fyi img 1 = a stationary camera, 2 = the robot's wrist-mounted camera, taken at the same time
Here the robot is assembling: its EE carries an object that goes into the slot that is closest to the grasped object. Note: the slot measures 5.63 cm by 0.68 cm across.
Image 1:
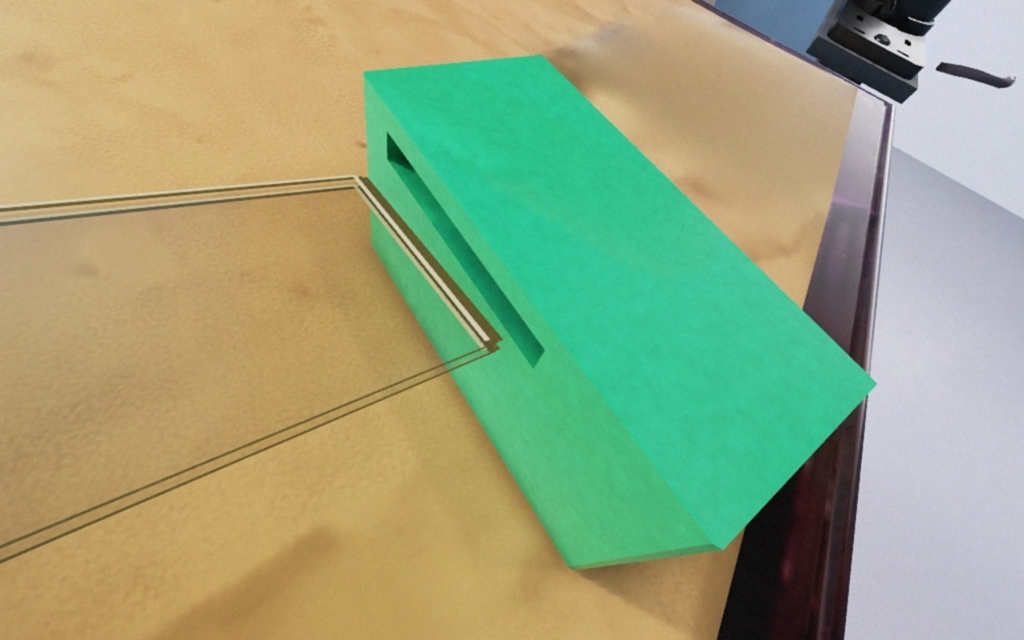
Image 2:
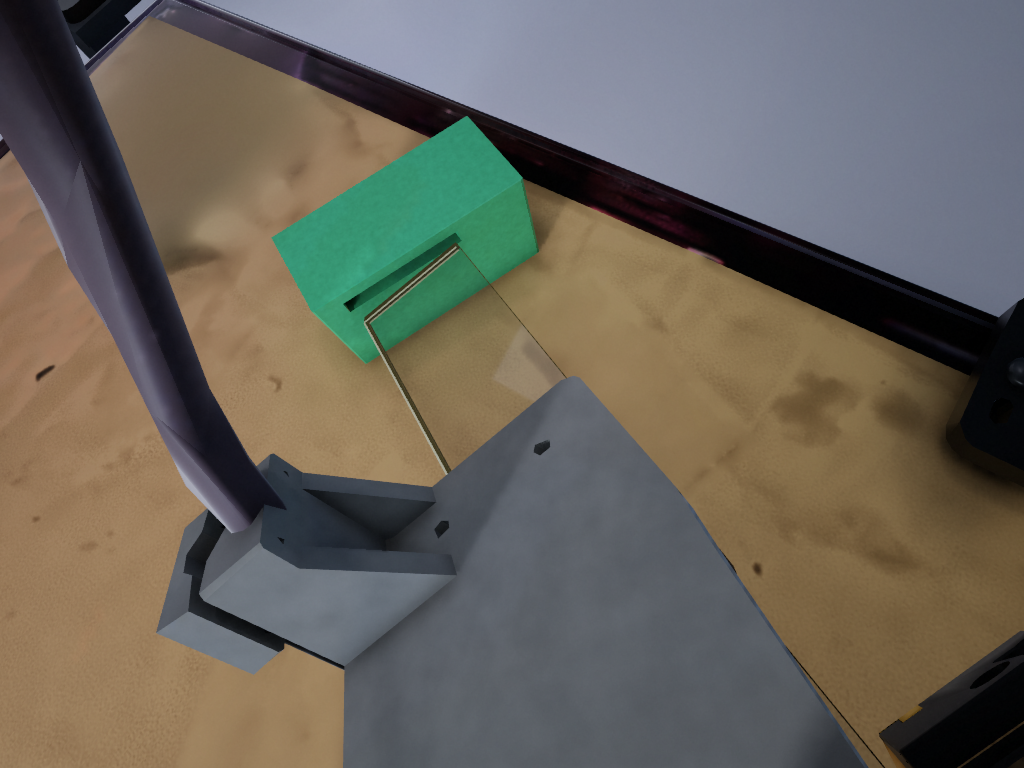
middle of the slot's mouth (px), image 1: [453, 239]
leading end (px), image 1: [426, 248]
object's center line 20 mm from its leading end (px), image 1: [312, 273]
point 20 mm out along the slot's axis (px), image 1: [348, 273]
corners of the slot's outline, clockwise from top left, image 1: [387, 131], [545, 350], [533, 368], [387, 159]
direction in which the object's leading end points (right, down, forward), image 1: [0.77, -0.28, 0.58]
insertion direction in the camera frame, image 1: [0.81, -0.36, 0.47]
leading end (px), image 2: [409, 281]
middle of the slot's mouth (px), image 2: [403, 271]
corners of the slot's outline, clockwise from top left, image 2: [342, 304], [457, 230], [461, 240], [350, 312]
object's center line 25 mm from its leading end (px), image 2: [434, 318]
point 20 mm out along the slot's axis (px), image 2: [425, 304]
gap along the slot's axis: 5.7 mm
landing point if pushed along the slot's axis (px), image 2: [403, 272]
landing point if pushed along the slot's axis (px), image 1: [453, 240]
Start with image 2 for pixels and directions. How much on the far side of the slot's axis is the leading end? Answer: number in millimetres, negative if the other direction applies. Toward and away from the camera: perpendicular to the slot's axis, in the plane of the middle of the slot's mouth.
0.2
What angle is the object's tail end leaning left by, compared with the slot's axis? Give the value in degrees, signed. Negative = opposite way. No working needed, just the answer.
0
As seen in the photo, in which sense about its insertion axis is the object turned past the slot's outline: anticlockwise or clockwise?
anticlockwise
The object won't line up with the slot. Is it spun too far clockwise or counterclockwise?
It's spun 11° too far counterclockwise.
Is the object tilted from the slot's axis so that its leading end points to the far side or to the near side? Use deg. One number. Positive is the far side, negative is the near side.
8
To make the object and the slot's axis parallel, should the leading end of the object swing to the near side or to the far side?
near side
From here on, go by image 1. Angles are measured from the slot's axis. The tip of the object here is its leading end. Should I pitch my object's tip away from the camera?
No.
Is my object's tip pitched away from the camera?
Yes.
